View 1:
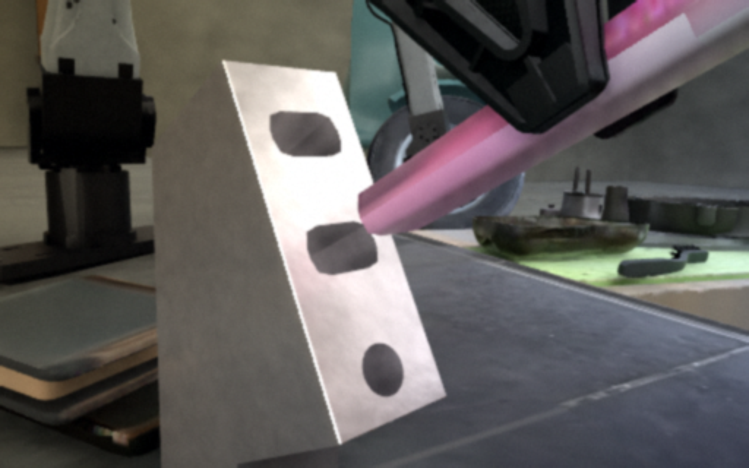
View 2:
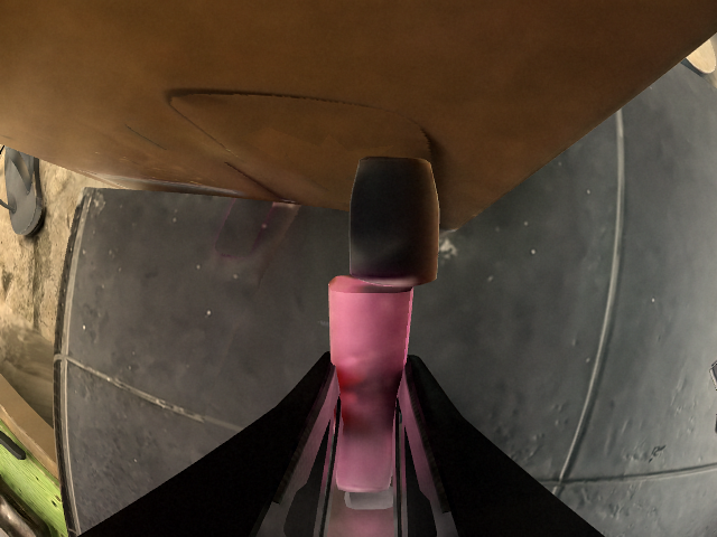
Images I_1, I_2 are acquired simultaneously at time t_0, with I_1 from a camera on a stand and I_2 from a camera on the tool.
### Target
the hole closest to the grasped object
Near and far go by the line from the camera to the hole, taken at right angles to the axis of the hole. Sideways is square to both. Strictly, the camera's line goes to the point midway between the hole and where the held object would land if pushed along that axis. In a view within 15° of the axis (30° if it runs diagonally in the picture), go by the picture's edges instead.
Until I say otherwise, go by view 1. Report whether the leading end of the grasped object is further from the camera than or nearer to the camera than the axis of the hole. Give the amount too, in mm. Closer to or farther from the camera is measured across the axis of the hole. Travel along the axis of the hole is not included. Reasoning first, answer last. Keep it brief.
View 1: leading end at (392, 210), hole at (343, 247)
View 2: leading end at (363, 481), hole at (370, 496)
Let g be the gap along the axis, d the offset away from view 1's camera, and s the offset downward in view 1
s ≈ -1.8 mm
In view 1 it looks 13.9 mm out along the axis: 0.68 g + 0.74 d + 0.01 s = 13.9
In view 2 it looks -2.2 mm across the axis (right is positive): -0.98 d - 0.21 s = -2.2
Solving: g = 17.6 mm, d = 2.6 mm
So: 2.6 mm further
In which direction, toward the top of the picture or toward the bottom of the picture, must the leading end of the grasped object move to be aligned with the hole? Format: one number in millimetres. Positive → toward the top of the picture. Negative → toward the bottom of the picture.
-1.8
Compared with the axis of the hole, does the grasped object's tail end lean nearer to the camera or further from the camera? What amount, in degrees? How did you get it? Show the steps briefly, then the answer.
If it were straight, the grasped object would be seen about 48° from end-on
It's seen about 44° from end-on
Its tail end leans 48 - 44 = 4° nearer to the camera, so its leading end points further from the camera
So: 4° nearer
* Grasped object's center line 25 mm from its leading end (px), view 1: (468, 165)
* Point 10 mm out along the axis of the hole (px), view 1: (368, 232)
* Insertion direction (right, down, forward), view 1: [-0.62, 0.35, 0.70]
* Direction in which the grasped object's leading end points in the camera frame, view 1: [-0.58, 0.33, 0.75]
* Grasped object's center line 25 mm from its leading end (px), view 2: (364, 444)
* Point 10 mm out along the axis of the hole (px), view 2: (369, 485)
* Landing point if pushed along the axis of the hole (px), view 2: (365, 501)
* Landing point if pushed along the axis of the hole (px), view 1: (346, 237)
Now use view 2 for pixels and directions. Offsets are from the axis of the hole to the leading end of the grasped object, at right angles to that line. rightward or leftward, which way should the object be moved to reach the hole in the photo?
rightward
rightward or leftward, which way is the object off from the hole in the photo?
leftward
